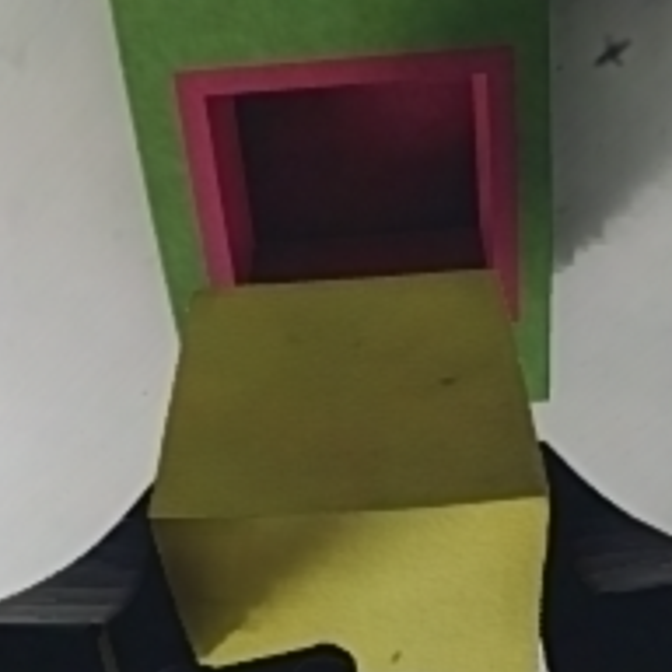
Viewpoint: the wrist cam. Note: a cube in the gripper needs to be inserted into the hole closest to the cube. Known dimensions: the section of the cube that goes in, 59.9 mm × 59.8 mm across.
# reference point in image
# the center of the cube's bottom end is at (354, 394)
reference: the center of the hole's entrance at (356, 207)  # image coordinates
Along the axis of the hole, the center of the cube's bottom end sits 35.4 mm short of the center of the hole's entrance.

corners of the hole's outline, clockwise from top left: (202, 95), (486, 72), (494, 305), (242, 323)
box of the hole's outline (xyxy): [202, 72, 494, 323]
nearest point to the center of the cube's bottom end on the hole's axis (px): (355, 300)
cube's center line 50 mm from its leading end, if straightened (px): (353, 581)

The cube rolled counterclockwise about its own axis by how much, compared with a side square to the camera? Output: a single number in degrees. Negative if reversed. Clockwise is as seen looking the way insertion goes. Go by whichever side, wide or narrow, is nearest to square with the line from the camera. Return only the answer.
3.1

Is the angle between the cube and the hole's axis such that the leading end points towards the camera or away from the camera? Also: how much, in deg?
towards, 0.2 degrees

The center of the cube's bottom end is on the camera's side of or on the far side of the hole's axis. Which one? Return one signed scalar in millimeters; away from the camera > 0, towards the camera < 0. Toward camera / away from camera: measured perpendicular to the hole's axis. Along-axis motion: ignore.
24

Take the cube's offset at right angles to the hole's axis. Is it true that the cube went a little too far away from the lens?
Yes
